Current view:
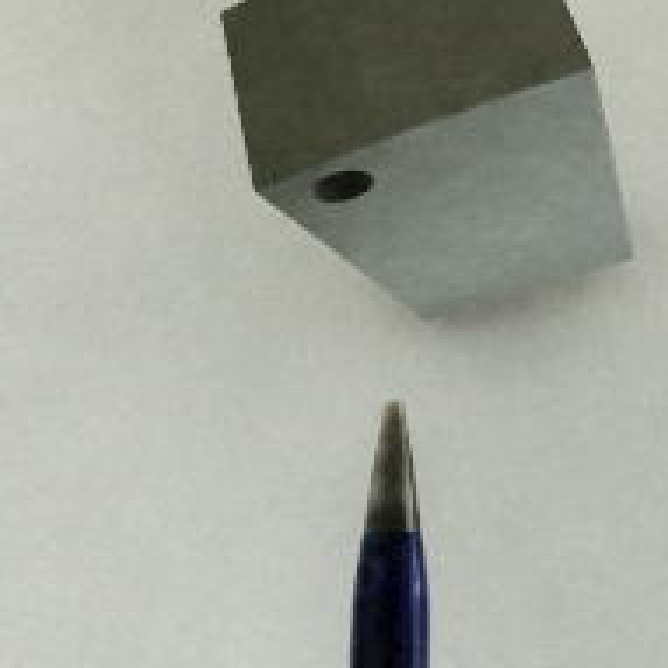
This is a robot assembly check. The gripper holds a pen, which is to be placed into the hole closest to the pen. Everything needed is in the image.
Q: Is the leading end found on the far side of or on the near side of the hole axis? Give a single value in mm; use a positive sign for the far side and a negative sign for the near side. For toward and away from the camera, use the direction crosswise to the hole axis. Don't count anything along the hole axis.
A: 6
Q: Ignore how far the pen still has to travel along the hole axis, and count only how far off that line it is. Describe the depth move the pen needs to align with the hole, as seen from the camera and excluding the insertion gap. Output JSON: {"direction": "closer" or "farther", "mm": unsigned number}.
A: {"direction": "closer", "mm": 6}
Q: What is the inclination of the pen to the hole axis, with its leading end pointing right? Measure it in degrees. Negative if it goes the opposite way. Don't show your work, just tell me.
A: 13
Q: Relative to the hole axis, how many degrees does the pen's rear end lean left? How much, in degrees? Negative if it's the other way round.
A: 13
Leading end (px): (394, 402)
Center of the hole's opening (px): (342, 187)
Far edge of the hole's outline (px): (346, 200)
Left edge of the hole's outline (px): (312, 194)
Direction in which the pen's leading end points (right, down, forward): [0.02, -0.99, 0.11]
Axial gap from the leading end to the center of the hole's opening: 33 mm
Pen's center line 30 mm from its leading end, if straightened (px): (439, 604)
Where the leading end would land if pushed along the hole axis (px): (347, 204)
